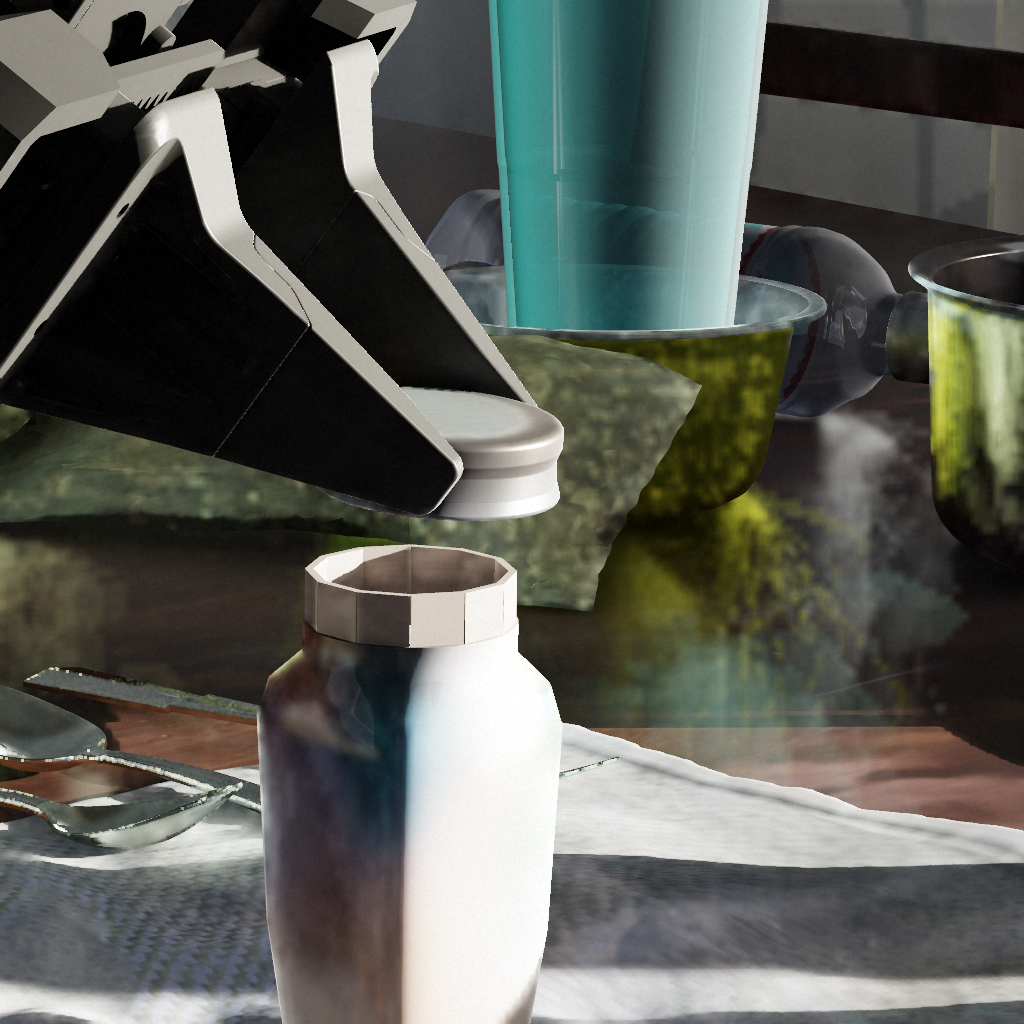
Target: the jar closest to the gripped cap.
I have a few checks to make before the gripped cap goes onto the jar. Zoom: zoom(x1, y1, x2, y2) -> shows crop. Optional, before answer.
zoom(170, 330, 640, 800)
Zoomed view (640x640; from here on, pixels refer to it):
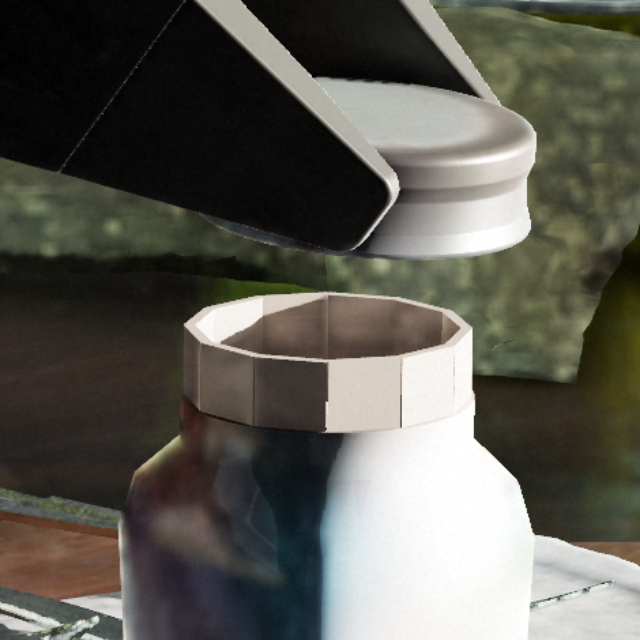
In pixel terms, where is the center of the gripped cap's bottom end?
(361, 216)
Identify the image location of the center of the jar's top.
(328, 326)
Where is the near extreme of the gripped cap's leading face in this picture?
(361, 259)
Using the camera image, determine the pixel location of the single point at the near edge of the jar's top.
(327, 362)
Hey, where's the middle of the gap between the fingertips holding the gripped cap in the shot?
(431, 187)
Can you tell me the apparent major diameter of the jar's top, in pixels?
282 px
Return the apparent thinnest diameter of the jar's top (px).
68 px
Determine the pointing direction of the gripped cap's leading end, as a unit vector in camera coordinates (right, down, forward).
[-0.09, 0.96, 0.25]
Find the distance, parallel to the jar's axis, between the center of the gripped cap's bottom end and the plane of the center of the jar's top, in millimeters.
14.8 mm
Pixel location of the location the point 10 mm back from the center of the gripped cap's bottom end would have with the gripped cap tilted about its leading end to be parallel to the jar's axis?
(362, 137)
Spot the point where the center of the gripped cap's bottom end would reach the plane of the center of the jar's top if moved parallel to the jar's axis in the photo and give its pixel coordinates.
(359, 331)
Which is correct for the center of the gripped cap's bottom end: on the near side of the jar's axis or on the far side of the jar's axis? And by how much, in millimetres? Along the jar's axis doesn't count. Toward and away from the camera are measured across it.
near side, 2.5 mm
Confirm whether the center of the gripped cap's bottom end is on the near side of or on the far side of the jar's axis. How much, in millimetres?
near side, 2.5 mm
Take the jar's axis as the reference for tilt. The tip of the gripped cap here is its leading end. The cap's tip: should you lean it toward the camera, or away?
toward
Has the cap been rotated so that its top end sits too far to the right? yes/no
yes
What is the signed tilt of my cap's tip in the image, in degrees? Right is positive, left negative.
-4°
